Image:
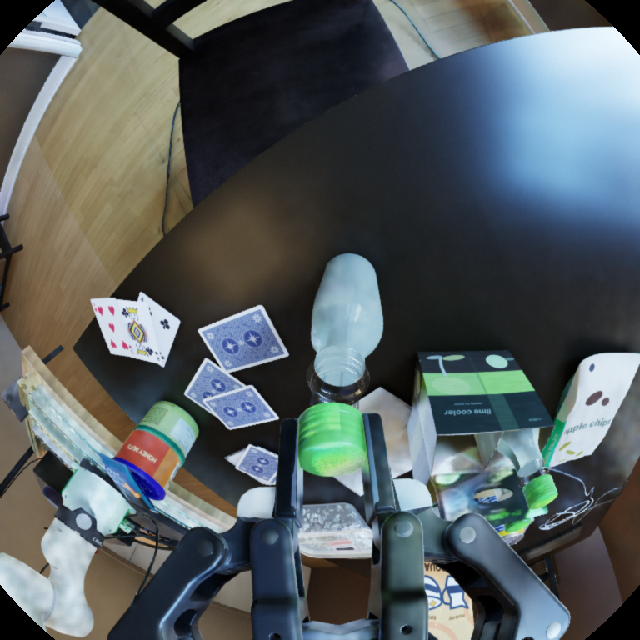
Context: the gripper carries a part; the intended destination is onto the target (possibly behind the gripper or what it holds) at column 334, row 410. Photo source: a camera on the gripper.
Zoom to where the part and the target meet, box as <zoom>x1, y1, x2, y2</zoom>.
<zoom>270, 360, 390, 480</zoom>
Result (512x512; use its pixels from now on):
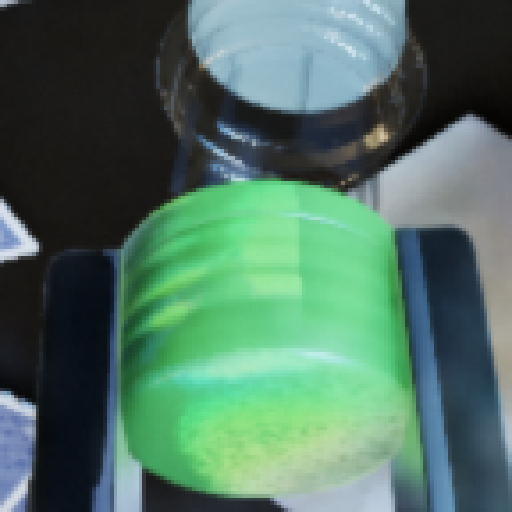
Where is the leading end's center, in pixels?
(261, 270)
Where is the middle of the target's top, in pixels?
(273, 214)
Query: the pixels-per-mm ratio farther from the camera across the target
7.2
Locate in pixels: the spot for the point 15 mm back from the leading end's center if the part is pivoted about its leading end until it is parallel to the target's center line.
(243, 401)
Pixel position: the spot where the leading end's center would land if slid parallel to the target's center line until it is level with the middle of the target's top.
(270, 207)
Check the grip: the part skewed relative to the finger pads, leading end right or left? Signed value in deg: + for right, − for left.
1.4
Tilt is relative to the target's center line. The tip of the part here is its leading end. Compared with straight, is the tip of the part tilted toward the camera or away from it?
The tip is tilted 4.4° toward the camera.
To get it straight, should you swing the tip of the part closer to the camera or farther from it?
farther
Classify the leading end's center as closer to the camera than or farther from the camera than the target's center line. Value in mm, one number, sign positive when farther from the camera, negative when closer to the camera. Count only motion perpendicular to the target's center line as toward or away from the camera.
-0.9
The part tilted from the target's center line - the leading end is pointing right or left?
left
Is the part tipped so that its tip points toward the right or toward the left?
Its tip points toward the left.
